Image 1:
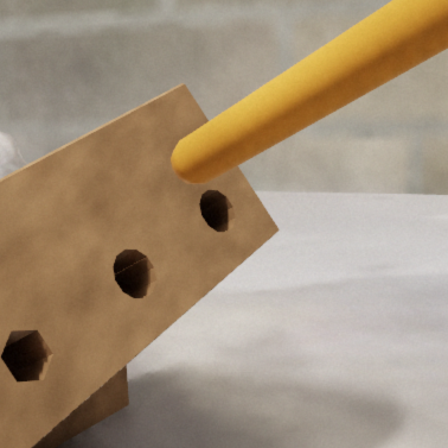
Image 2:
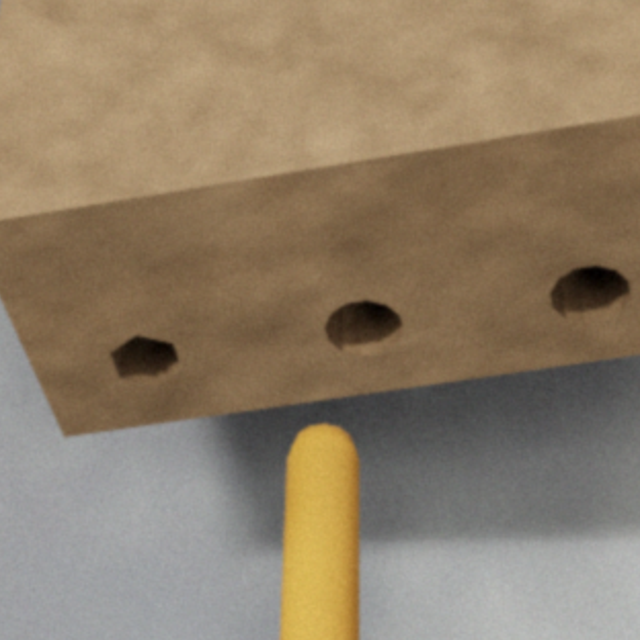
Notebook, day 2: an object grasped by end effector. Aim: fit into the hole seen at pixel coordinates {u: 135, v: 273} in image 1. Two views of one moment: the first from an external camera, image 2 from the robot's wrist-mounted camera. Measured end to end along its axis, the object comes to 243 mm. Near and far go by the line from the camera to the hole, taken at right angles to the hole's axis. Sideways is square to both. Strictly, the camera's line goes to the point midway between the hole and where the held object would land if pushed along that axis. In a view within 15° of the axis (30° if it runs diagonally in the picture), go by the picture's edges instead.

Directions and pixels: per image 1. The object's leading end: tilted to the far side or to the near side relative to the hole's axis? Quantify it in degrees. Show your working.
If it were straight, the object would be seen about 47° from end-on
It's seen about 46° from end-on
Its back end leans 47 - 46 = 1° to the near side, so its leading end points to the far side
=> 1° to the far side
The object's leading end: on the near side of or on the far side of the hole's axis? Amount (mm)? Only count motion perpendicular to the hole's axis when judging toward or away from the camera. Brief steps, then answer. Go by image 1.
Image 1: leading end at (186, 165), hole at (135, 273)
Image 2: leading end at (323, 442), hole at (364, 328)
Let g be the gap along the axis, d the offset away from image 1's camera, and s the offset downward in image 1
s ≈ -9.3 mm
In image 1 it looks 12.4 mm out along the axis: 0.64 g + 0.77 d + 0.05 s = 12.4
In image 2 it looks -3.8 mm across the axis (right is positive): 0.99 d + 0.13 s = -3.8
Solving: g = 23.3 mm, d = -2.6 mm
=> 2.6 mm to the near side
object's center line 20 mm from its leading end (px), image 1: (296, 98)
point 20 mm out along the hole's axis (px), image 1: (218, 228)
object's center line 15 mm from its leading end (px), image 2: (321, 574)
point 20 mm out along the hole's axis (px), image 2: (365, 477)
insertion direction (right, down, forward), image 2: [0.02, -0.75, 0.66]
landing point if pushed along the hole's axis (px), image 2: (324, 265)
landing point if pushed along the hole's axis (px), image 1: (92, 227)
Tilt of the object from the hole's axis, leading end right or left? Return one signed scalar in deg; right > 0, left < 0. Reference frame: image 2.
+1
